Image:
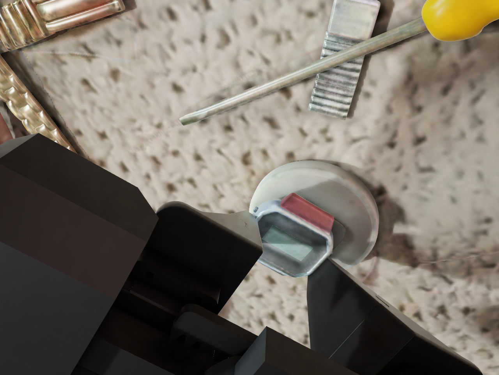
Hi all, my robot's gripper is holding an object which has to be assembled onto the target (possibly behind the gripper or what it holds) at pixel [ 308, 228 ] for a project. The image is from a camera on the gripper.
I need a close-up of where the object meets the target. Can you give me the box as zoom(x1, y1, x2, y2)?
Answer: zoom(220, 120, 390, 290)
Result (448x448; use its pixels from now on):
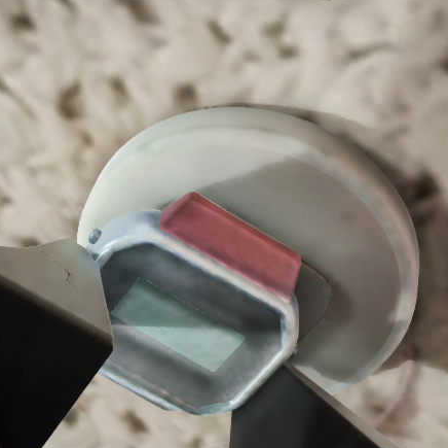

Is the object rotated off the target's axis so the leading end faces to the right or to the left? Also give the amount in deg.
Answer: Left, 7 degrees

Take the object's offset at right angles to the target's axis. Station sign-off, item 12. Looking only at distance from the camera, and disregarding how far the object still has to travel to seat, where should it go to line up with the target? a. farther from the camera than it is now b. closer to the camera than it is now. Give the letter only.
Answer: a

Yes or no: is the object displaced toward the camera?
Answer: Yes

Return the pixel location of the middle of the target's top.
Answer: (233, 285)

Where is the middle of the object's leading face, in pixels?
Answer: (178, 301)

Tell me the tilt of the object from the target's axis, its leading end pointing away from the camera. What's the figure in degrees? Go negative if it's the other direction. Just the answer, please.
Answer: 2

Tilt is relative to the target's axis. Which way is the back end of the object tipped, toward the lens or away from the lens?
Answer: Toward the lens

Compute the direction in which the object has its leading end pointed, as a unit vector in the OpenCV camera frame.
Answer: [0.15, -0.53, 0.83]

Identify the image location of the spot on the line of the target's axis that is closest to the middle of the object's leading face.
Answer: (223, 319)

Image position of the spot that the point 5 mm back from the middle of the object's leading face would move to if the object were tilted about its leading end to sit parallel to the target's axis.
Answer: (172, 320)

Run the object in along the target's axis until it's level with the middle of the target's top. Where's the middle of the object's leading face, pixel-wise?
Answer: (190, 267)
